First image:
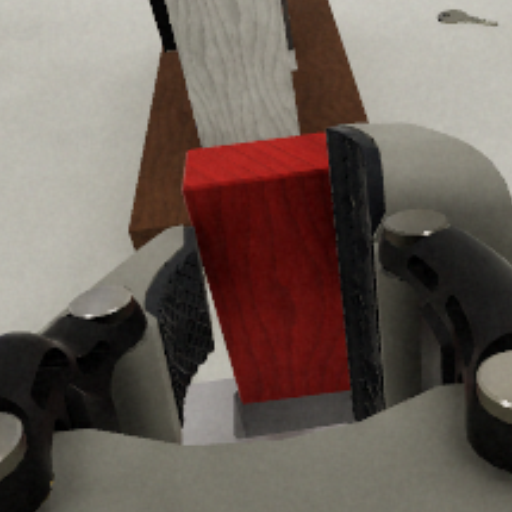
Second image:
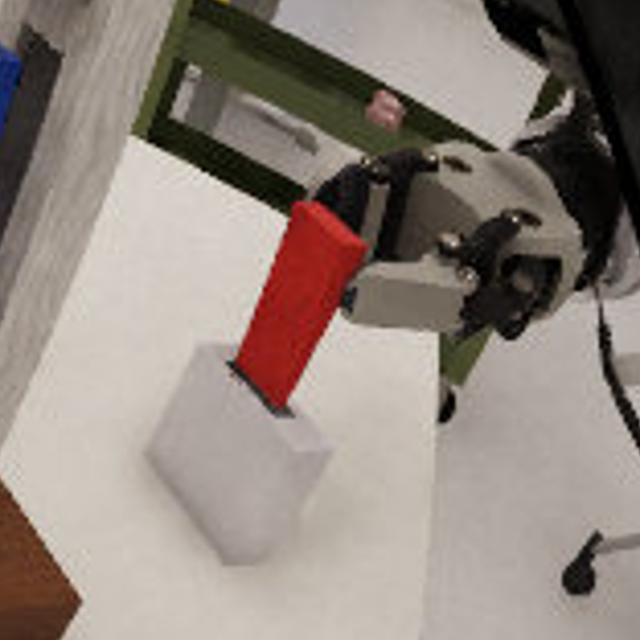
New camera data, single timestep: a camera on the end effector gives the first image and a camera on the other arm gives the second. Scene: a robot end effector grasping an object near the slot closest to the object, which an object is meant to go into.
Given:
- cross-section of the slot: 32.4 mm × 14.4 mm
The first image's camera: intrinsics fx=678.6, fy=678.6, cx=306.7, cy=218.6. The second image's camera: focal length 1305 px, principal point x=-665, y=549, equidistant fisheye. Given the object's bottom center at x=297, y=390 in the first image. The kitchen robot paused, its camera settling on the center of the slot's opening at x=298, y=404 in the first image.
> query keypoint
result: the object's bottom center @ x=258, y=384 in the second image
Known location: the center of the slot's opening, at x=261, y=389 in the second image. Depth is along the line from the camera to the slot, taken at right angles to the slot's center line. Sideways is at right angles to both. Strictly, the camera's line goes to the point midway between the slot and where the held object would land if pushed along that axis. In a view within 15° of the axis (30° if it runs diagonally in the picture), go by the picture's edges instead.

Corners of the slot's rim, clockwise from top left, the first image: x=233, y=391, x=359, y=372, x=368, y=419, x=234, y=439
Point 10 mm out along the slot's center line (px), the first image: x=293, y=379
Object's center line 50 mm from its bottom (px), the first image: x=269, y=233
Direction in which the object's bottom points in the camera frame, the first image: [0.11, 0.80, 0.60]
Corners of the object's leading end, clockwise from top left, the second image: x=232, y=360, x=242, y=360, x=285, y=408, x=276, y=408
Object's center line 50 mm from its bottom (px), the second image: x=312, y=267
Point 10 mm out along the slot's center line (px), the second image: x=273, y=366
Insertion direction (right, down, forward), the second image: [-0.05, 0.72, 0.69]
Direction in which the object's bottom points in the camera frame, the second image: [-0.02, 0.73, 0.69]
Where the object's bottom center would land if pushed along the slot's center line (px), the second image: x=256, y=388
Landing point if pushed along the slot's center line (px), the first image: x=298, y=395

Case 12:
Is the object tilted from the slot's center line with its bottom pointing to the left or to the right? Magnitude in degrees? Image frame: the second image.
Right, 1°

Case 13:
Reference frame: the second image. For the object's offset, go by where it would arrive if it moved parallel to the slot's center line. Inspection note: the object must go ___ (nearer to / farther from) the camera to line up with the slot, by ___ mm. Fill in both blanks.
Farther from, 2.1 mm

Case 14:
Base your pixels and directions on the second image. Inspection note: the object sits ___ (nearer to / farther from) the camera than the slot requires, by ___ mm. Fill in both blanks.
Nearer to, 2.1 mm

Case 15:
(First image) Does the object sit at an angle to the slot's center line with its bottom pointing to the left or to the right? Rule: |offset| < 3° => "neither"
neither
